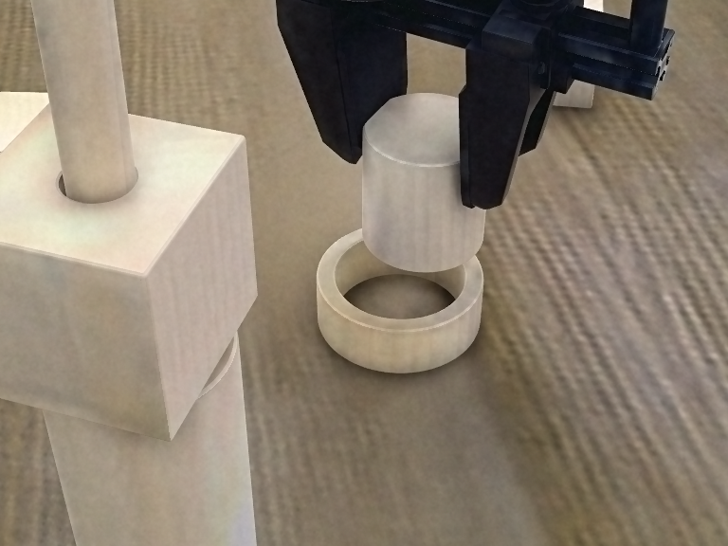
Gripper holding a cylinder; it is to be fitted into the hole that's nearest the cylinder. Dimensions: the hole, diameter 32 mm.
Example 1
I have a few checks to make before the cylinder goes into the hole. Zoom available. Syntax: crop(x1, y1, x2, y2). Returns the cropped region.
crop(230, 90, 560, 420)
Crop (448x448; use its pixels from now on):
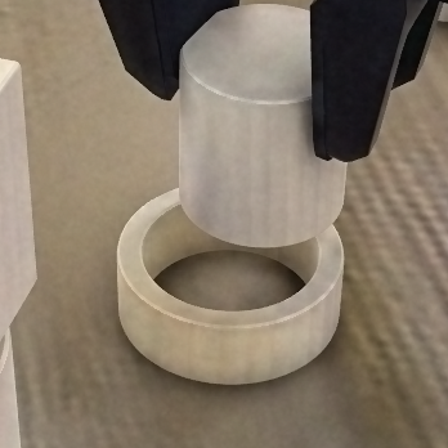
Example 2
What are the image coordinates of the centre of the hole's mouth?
(230, 248)
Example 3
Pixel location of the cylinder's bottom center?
(261, 194)
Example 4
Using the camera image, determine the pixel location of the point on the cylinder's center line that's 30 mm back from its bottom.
(268, 54)
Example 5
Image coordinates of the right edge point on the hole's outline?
(320, 251)
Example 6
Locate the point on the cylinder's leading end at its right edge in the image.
(343, 197)
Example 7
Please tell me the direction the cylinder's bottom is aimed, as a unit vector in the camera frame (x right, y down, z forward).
[-0.01, 0.75, 0.66]
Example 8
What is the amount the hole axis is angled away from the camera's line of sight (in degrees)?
49 degrees
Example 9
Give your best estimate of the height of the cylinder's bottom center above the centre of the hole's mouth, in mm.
14 mm
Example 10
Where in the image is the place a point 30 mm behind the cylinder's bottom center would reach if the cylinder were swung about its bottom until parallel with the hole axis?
(267, 53)
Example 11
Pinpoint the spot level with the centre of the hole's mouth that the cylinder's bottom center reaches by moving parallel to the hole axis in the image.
(258, 253)
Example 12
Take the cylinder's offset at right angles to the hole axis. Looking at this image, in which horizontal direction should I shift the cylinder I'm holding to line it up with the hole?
To the left.
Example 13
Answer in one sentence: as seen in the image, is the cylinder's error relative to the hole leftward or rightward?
Its error is rightward.
